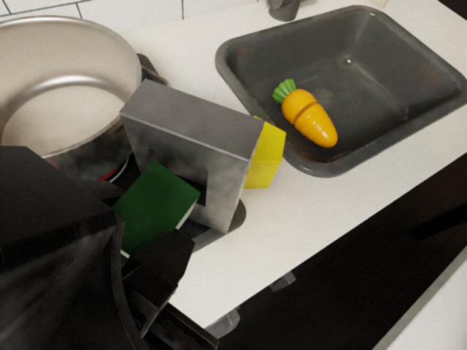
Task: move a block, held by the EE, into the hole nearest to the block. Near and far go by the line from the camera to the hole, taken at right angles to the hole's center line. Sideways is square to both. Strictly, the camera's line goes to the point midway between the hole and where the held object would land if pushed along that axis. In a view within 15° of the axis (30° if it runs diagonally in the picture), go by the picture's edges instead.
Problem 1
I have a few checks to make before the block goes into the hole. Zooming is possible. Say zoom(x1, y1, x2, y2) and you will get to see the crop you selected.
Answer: zoom(80, 90, 280, 290)
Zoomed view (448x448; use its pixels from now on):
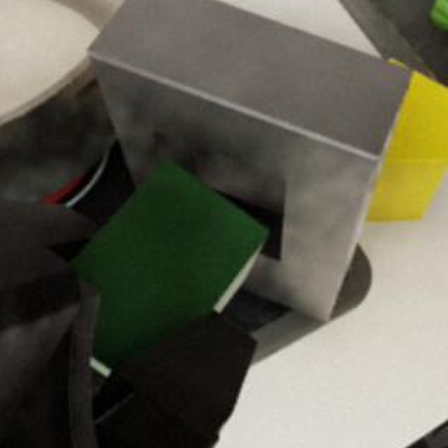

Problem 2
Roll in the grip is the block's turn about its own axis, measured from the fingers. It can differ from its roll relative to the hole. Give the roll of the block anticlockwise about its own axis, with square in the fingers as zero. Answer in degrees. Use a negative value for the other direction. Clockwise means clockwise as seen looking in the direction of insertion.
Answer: -7

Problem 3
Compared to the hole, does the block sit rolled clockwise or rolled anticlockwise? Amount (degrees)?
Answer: clockwise, 11°

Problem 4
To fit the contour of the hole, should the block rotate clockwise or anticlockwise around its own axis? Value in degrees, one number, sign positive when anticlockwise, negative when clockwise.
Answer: 11

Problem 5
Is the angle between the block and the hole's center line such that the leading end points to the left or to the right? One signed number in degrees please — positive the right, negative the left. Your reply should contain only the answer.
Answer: 11

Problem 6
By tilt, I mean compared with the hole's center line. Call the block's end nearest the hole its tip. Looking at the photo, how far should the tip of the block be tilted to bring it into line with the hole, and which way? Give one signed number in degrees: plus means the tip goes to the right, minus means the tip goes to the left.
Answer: -11°

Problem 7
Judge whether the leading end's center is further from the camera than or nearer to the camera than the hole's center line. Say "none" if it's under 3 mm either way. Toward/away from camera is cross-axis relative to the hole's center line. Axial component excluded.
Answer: none

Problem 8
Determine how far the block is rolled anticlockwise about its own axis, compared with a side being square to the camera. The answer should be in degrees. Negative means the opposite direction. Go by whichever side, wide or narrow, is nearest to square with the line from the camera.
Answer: 8
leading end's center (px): [212, 223]
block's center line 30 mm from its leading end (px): [122, 332]
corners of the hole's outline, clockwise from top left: [152, 130], [286, 180], [280, 261], [176, 221]
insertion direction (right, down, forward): [0.34, -0.80, 0.49]
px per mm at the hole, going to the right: 4.4
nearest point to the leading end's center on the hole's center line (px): [213, 223]
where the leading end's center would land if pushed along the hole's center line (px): [222, 203]
